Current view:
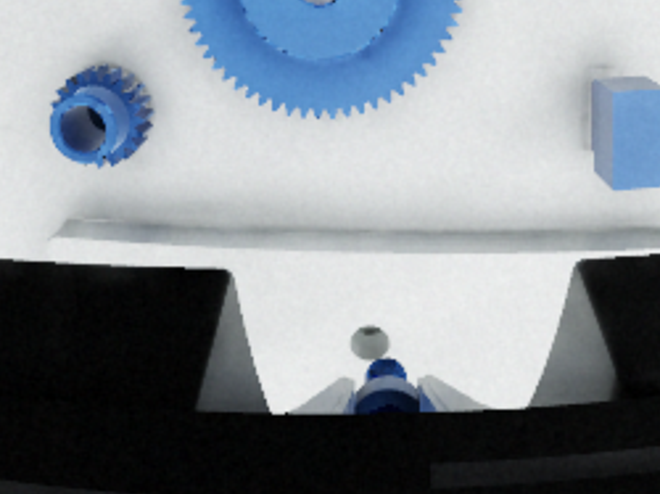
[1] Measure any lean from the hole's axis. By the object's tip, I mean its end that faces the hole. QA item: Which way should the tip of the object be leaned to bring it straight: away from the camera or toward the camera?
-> The tip should be leaned 11° toward the camera.
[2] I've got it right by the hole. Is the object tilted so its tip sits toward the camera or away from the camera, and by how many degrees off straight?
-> Tip away from the camera, 11°
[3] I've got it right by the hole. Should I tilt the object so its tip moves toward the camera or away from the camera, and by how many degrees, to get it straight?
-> Tip toward the camera, 11°
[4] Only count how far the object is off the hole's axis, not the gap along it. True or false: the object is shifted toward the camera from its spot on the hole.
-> True
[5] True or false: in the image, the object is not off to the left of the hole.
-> True
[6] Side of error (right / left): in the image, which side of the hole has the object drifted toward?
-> Right
